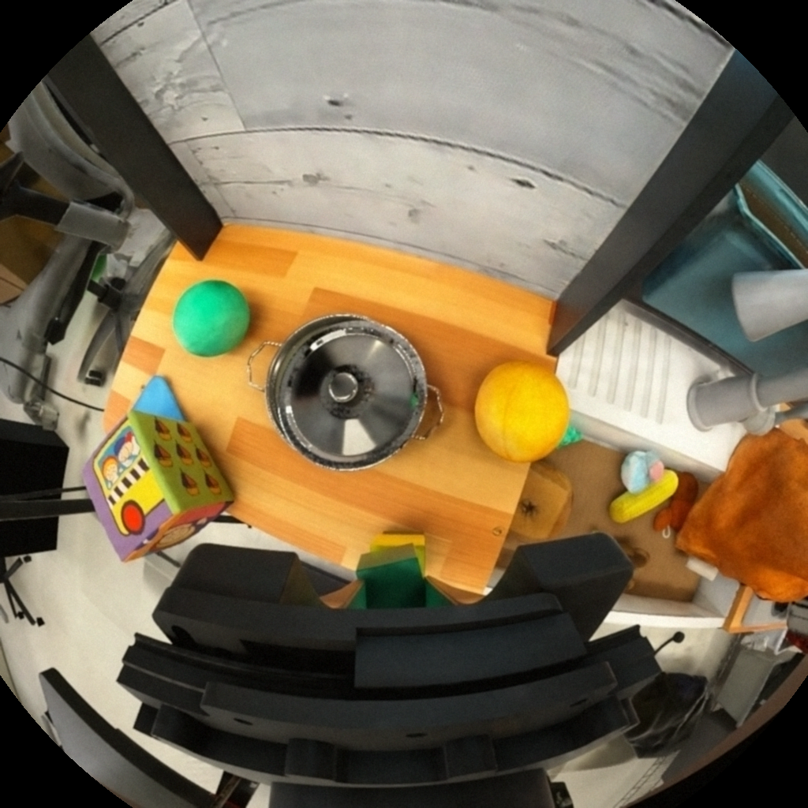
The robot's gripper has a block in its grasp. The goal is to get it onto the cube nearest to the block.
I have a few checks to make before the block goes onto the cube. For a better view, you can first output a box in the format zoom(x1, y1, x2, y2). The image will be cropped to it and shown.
zoom(330, 490, 450, 610)
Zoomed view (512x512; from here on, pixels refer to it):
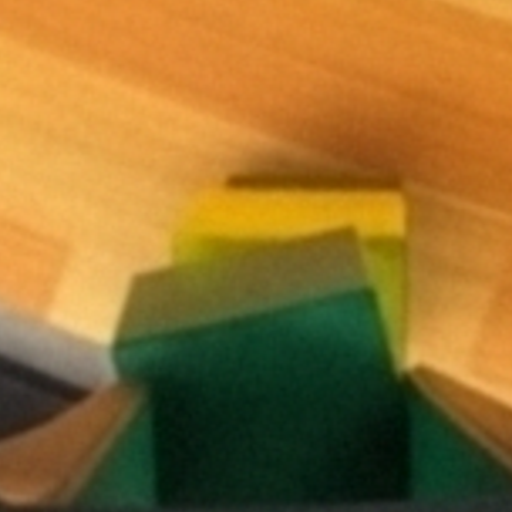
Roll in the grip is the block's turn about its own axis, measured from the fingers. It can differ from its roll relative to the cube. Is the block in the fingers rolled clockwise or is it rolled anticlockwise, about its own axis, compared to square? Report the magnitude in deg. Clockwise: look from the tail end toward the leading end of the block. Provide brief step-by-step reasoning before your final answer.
Across its leading end, its midline runs from [159, 376] to [383, 325]
Square in the fingers, that would run from [155, 352] to [386, 348]
So it's rolled about 13° anticlockwise
Final answer: anticlockwise, 13°
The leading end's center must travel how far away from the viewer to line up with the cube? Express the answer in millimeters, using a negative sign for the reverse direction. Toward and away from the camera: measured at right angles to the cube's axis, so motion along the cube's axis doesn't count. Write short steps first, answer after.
Leading end at [271, 352], cube at [287, 346]
Gap along the axis ≈ 1.7 mm
Pushed straight on, it lands at [272, 348]
Its miss has a component of 5.0 px away from the viewer
Scale that way ≈ 7.16 px/mm
Offset = 5.0 / 7.16 = 0.7 mm
Final answer: -0.7
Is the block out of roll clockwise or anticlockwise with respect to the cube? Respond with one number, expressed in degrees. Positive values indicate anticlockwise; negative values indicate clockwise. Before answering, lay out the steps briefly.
Across its leading end, its midline runs from [159, 376] to [383, 325]
Matched to the cube, that would run from [155, 351] to [386, 350]
So it's rolled about 14° anticlockwise
Final answer: 14
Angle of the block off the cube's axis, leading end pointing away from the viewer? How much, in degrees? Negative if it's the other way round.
1
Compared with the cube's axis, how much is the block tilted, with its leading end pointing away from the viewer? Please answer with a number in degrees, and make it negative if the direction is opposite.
1
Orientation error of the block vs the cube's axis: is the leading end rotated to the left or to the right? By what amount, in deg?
left, 5°
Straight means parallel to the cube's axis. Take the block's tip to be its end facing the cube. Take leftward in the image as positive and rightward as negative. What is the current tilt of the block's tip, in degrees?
5°
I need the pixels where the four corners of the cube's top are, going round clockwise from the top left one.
[168, 233], [405, 237], [403, 451], [172, 445]
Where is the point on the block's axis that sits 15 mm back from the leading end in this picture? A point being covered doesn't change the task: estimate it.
[272, 393]
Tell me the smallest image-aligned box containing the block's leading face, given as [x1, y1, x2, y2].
[129, 221, 409, 474]
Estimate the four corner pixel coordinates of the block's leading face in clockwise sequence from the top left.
[129, 272], [356, 221], [409, 424], [188, 474]
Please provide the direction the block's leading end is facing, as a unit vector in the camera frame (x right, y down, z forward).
[-0.04, 0.17, 0.99]
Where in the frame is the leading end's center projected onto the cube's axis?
[286, 350]
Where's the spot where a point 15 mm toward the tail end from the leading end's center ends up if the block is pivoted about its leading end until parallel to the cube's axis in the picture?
[260, 393]
